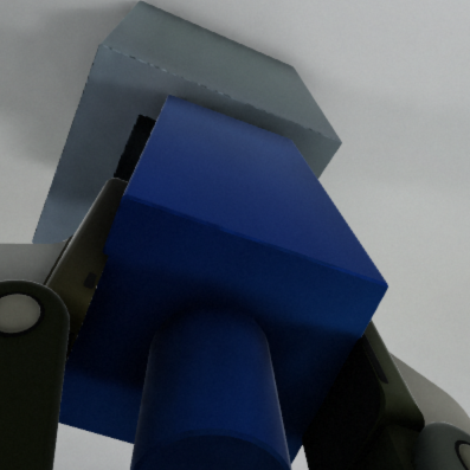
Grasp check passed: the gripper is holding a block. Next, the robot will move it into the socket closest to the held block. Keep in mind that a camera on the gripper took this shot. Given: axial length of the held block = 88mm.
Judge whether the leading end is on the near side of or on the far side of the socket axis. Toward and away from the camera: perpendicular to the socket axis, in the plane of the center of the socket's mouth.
Near side
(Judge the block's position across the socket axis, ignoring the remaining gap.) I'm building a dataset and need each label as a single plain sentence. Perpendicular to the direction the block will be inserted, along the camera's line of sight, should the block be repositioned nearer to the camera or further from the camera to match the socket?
It should be repositioned further from the camera.
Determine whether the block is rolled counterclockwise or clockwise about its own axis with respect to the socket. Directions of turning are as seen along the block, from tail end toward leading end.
Counterclockwise
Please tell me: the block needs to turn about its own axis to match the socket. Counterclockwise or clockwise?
Clockwise
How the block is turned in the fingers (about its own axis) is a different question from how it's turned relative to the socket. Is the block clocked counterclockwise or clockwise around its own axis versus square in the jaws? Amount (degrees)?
1.1 degrees counterclockwise
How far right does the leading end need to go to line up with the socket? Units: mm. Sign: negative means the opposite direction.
-9.4
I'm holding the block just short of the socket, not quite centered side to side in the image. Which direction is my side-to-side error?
Rightward.
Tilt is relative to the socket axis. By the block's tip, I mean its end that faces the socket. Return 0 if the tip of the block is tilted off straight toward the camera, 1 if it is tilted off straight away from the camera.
1
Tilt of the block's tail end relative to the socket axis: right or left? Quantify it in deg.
0.7 degrees left
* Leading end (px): [207, 175]
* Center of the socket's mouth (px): [180, 194]
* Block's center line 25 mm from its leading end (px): [207, 213]
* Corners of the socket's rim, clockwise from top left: [139, 113], [272, 164], [214, 260], [94, 222]
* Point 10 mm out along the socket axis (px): [178, 212]
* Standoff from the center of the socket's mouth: 7.5 mm
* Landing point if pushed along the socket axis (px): [207, 162]
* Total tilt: 11.2 degrees
